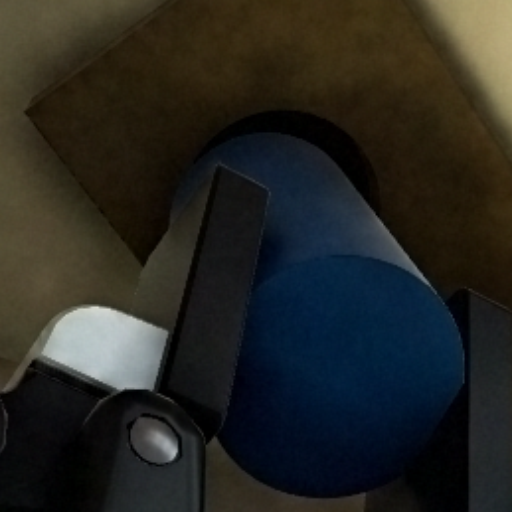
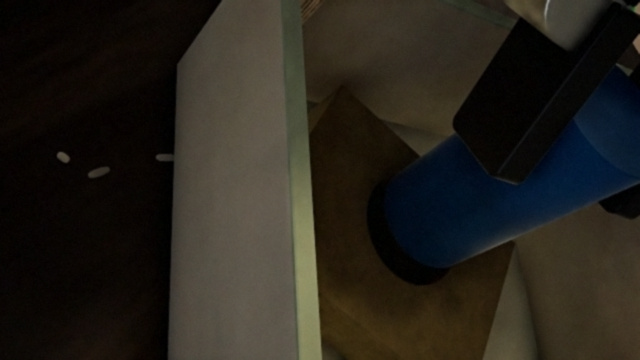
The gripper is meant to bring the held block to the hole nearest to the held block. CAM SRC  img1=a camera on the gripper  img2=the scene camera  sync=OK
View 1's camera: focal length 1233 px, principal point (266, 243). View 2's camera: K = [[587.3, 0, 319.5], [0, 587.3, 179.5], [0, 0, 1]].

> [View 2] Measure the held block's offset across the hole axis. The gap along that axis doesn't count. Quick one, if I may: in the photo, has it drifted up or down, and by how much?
Up, 1.3 mm
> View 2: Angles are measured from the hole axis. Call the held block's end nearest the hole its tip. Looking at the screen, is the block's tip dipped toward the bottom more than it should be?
Yes
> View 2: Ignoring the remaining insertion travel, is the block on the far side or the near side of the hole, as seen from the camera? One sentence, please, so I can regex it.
It is on the far side.
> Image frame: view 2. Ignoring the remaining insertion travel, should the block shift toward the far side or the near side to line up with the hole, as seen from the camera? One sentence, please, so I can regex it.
It should shift toward the near side.
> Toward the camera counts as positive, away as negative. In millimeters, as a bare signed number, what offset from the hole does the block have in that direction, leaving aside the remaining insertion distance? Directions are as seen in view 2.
-3.3
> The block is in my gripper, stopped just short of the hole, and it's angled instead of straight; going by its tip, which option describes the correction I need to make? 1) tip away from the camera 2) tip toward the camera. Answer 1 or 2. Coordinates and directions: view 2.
2
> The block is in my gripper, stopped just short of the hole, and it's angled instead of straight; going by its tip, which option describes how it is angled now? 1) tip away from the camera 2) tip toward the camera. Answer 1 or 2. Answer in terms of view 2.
1
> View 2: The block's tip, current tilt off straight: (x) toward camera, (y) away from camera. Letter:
y
